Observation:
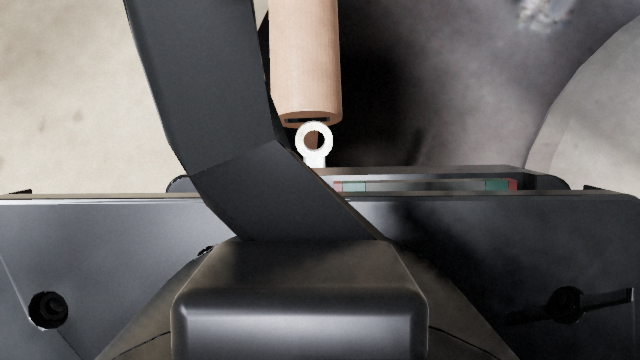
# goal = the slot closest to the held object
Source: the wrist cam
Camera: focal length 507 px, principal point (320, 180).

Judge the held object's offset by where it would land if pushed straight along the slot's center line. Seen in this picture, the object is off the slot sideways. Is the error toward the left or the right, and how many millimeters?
Toward the right, 2 mm
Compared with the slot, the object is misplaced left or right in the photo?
Right
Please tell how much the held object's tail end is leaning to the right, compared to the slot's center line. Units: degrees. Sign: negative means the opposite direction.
-1
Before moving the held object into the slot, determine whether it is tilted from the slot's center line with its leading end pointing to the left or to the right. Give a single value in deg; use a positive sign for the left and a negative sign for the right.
-1
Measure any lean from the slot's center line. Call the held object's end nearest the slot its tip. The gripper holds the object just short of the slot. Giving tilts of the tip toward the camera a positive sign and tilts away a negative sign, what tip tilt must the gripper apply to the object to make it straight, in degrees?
-21°
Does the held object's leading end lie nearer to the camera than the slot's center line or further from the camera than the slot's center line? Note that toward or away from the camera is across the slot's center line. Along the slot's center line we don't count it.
nearer
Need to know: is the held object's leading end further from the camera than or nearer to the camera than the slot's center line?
nearer
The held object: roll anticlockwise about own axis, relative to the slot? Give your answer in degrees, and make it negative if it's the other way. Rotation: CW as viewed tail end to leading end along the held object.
-2
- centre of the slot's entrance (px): (307, 120)
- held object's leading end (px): (313, 121)
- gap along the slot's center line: 4 mm
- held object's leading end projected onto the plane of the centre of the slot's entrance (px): (313, 108)
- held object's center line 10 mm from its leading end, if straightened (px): (314, 151)
